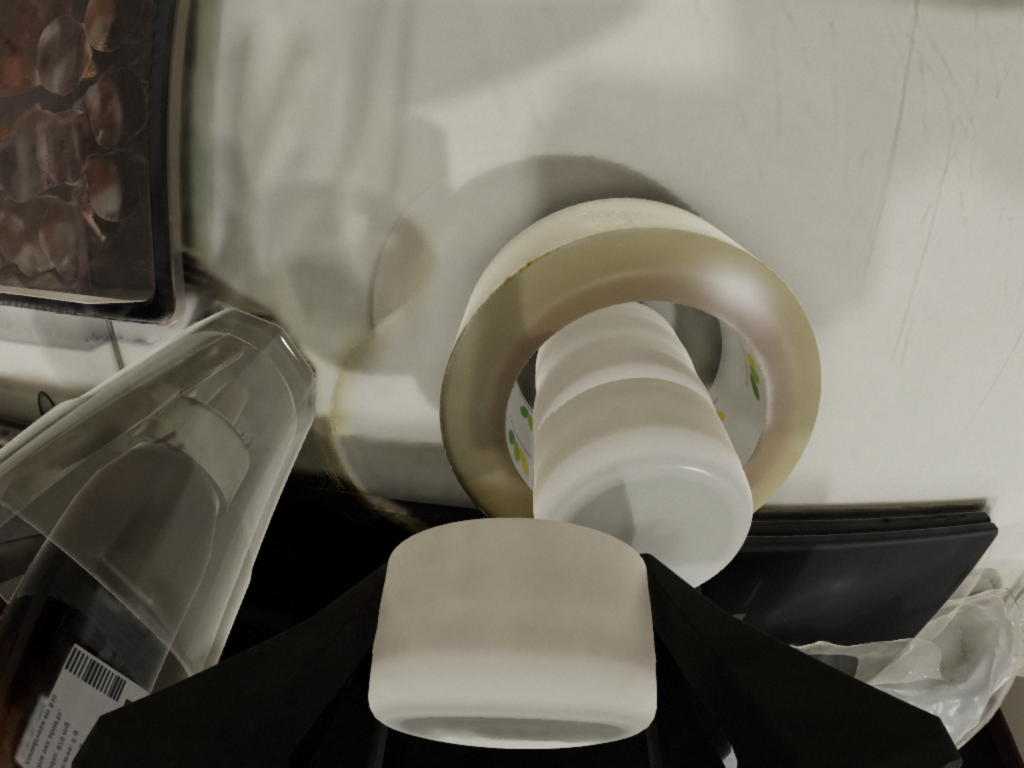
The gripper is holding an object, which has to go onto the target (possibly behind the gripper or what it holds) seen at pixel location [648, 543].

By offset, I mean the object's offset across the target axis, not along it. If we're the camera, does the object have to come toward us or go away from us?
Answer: away from us

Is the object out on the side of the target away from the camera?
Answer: No

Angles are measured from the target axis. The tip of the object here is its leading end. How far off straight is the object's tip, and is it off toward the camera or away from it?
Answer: 13°, toward the camera

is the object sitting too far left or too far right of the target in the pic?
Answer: too far left
